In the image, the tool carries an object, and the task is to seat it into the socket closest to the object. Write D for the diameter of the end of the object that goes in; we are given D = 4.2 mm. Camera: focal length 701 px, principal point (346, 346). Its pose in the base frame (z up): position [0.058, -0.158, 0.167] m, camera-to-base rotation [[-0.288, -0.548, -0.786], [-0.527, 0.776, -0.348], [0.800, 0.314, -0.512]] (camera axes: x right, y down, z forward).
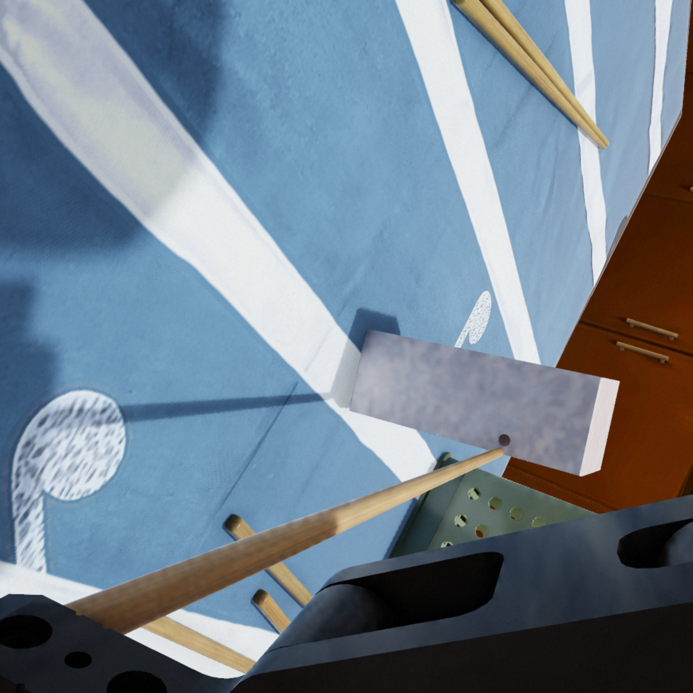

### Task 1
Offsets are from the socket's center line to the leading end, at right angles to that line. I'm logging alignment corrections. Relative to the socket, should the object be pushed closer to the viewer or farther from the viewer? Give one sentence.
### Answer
It should be pushed closer to the viewer.

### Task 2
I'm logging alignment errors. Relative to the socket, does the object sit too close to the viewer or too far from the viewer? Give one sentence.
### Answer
It sits too far from the viewer.

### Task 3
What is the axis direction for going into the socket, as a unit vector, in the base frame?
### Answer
[-0.86, -0.50, 0.00]

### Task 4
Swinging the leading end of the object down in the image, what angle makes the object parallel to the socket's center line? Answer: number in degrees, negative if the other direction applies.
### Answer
5

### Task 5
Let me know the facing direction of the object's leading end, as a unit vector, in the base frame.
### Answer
[-0.82, -0.57, -0.04]

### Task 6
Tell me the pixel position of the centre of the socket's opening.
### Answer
(504, 440)

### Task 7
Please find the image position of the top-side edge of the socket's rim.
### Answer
(503, 434)

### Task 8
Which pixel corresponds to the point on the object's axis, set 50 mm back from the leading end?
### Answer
(457, 469)

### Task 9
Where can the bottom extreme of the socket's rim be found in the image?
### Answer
(505, 446)

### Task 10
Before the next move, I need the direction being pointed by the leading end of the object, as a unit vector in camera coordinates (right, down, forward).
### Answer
[0.50, 0.00, 0.86]

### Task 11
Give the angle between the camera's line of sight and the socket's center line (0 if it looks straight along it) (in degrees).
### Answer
18°

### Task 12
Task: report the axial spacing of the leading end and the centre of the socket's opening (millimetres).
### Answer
1.2 mm

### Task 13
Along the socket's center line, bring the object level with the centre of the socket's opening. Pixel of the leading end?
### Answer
(501, 451)

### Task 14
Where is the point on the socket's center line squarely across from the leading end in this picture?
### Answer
(503, 440)
